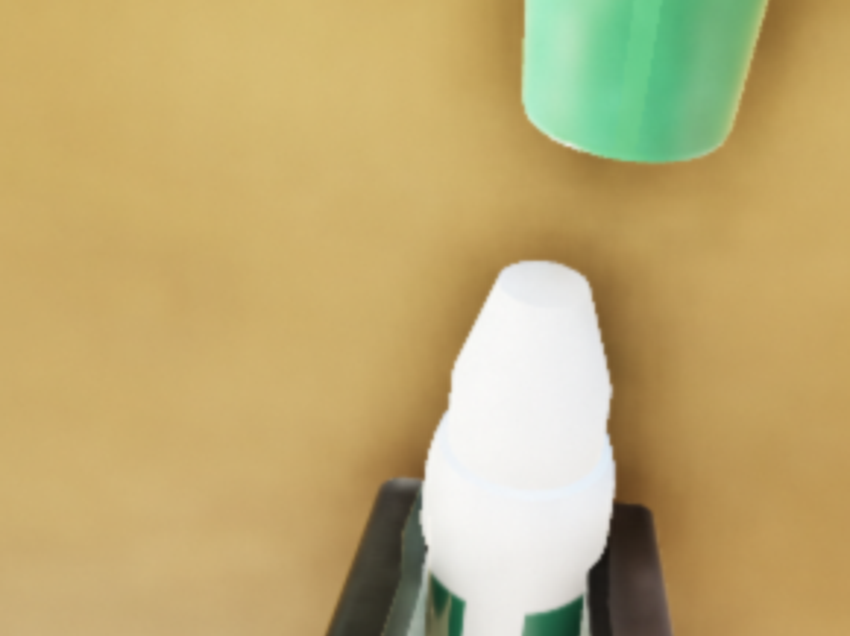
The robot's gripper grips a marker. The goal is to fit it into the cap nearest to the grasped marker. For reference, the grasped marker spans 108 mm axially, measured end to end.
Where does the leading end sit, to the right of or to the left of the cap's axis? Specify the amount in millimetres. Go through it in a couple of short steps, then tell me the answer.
Leading end at [544, 283], cap at [625, 115]
Gap along the axis ≈ 18.0 mm
Pushed straight in, it lands at [567, 95]
Its miss has a component of 60.2 px left
Scale that way ≈ 12.69 px/mm
Offset = 60.2 / 12.69 = 4.7 mm
So: 4.7 mm left

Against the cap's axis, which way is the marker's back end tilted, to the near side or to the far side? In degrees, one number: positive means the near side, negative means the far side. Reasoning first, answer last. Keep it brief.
Leading end at [544, 283]
30 mm back along its center line: [510, 552]
If it were straight, that would be at [512, 536]
The difference has a component of 16.6 px to the near side
At about 8.06 px/mm, that's 16.6 / 8.06 = 2.1 mm
Its back end leans asin(2.1 / 30) = 4° that way, so its leading end points to the far side
So: 4
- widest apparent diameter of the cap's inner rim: 189 px
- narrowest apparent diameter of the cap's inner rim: 77 px
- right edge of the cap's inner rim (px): [720, 128]
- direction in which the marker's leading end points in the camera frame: [0.10, -0.93, -0.35]
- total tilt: 4 degrees
